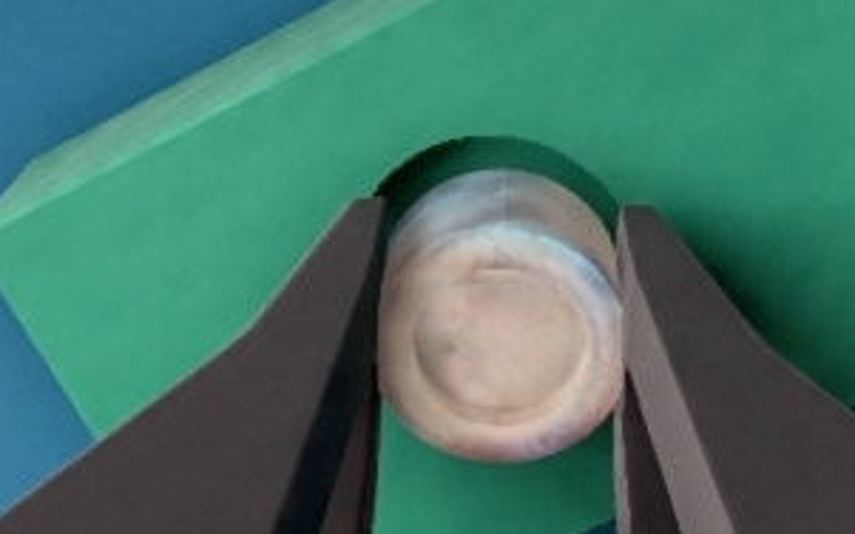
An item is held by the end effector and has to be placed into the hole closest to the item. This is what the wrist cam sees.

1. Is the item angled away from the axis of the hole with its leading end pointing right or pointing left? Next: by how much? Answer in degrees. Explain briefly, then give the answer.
Leading end at (500, 281)
10 mm back along its center line: (501, 330)
If it were straight, that would be at (491, 330)
The difference has a component of 9.3 px right
At about 11.56 px/mm, that's 9.3 / 11.56 = 0.8 mm
Its back end leans asin(0.8 / 10) = 5° that way, so its leading end points left
So: 5 degrees left
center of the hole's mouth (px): (496, 274)
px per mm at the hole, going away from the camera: 9.9
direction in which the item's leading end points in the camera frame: [-0.03, -0.21, 0.98]
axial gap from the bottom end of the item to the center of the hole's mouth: 3.1 mm
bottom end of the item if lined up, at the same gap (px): (494, 288)
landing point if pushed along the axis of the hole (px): (503, 266)
